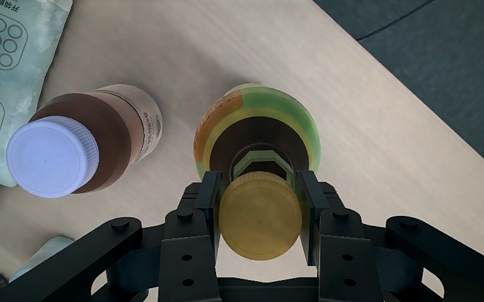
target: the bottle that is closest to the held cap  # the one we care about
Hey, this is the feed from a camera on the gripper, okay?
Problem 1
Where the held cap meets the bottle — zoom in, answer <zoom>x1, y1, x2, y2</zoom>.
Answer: <zoom>190, 110, 350, 270</zoom>
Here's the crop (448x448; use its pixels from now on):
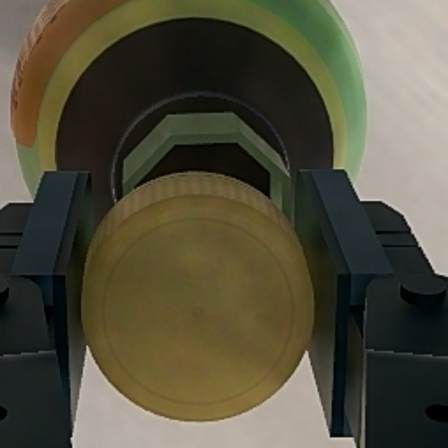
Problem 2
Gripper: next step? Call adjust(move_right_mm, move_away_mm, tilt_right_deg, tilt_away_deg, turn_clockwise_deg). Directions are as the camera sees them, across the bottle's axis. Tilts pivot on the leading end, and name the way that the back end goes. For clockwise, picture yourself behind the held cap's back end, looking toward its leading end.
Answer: adjust(3.4, -7.6, 0, 8, 0)
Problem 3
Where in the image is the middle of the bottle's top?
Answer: [207, 214]
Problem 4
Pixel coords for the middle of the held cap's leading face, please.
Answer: [194, 279]
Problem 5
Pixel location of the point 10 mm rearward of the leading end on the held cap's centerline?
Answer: [197, 298]
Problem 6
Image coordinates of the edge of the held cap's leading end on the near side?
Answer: [176, 171]
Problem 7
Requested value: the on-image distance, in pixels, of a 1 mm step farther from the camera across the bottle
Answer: 6.5
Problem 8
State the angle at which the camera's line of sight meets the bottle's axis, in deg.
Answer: 19
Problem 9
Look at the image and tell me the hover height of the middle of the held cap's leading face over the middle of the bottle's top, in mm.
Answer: 5
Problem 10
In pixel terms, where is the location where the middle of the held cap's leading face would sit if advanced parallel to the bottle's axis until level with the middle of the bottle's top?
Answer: [193, 266]
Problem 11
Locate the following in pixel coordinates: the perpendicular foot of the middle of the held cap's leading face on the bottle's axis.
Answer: [209, 225]
